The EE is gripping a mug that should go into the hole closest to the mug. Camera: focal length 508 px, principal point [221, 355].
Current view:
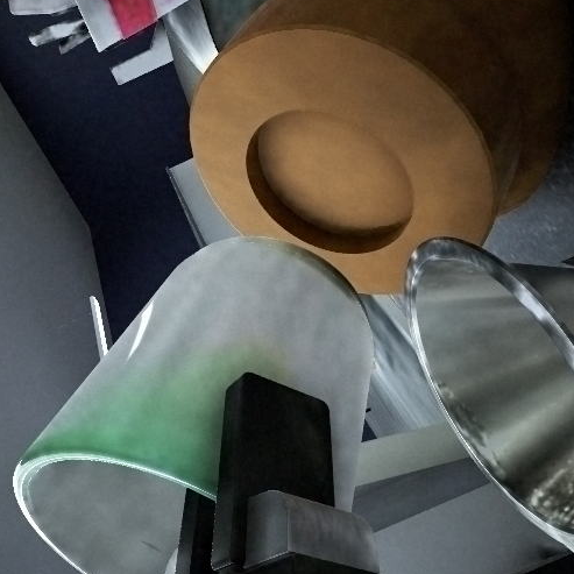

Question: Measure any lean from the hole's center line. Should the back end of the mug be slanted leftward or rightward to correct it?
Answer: It should be slanted leftward.
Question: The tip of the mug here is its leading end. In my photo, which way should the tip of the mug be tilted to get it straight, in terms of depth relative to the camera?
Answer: Toward the camera
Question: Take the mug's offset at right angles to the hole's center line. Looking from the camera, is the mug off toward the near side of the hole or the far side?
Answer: Near side
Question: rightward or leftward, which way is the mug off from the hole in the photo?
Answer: rightward
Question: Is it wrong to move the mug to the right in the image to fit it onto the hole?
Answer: Yes
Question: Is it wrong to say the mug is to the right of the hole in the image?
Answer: No
